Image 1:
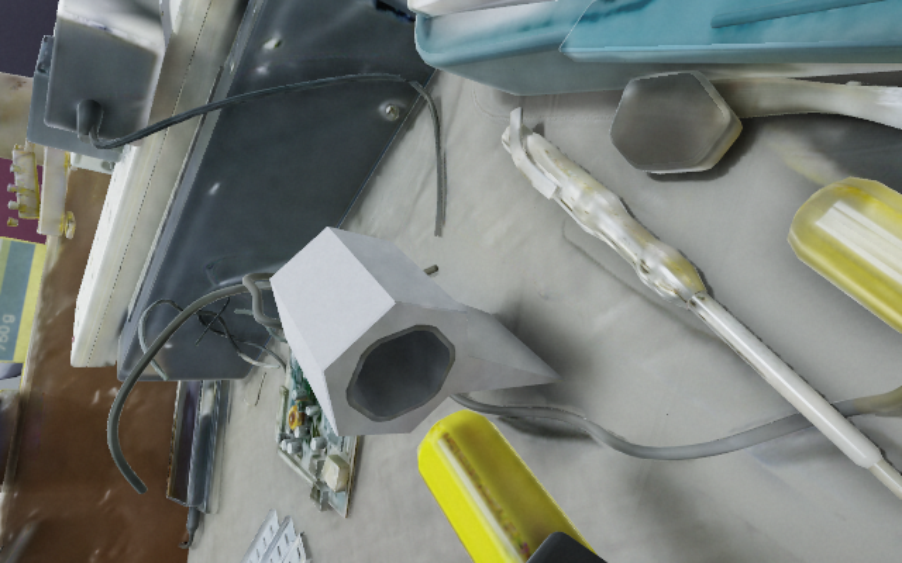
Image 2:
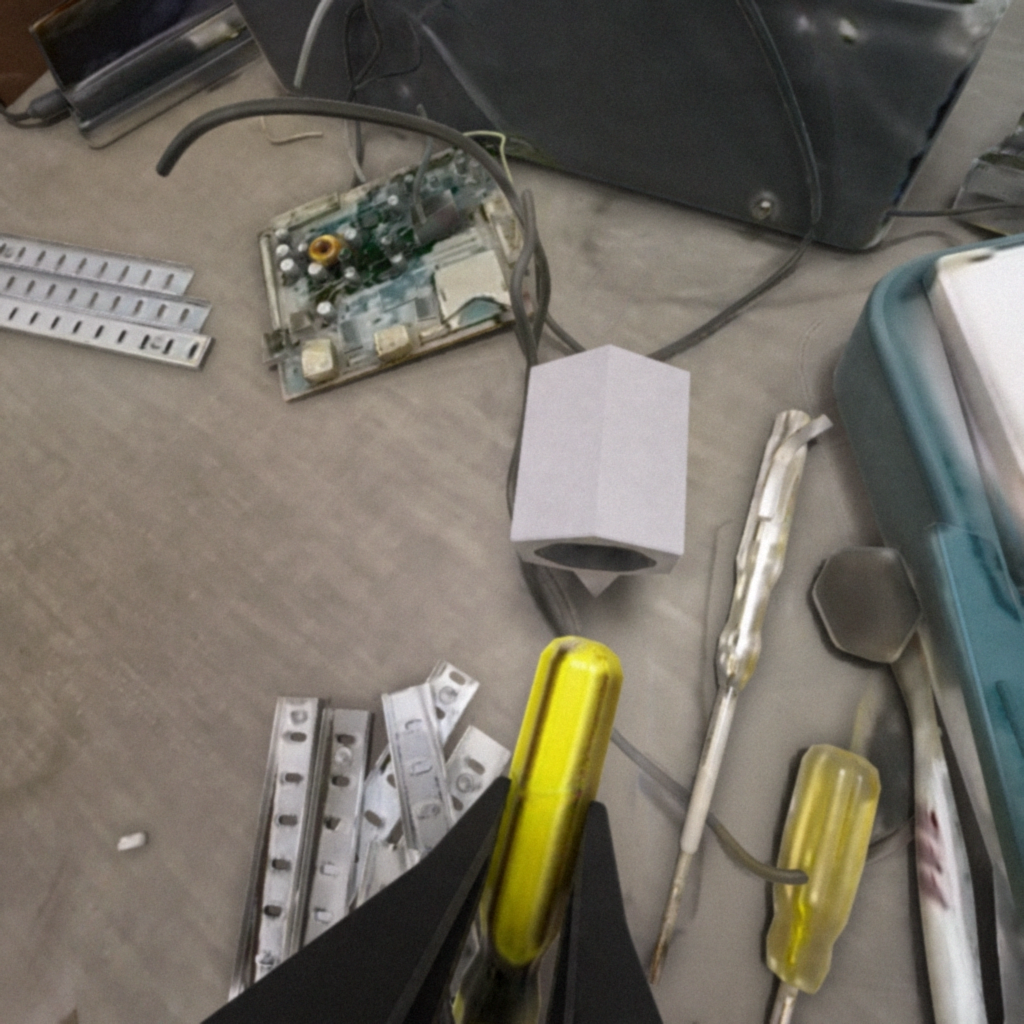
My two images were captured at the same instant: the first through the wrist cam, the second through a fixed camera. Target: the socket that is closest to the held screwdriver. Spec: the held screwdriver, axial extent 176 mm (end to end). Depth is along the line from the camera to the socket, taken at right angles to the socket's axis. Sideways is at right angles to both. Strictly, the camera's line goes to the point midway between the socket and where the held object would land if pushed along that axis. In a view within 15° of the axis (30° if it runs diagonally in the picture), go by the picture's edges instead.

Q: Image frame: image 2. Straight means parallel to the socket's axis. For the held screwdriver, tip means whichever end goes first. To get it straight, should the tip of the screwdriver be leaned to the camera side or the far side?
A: Lean it 11° to the far side.
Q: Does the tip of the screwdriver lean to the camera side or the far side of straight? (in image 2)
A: It leans to the camera side, by 11°.
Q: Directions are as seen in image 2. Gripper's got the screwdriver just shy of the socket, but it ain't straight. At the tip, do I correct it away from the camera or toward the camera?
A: Away
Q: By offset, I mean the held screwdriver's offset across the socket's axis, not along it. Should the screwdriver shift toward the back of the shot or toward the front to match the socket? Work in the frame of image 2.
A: Toward the back
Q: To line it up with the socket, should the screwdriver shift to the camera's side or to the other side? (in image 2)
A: the other side
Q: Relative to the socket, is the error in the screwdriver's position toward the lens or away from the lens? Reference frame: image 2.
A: Toward the lens
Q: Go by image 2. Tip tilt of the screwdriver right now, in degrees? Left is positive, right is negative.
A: -9°
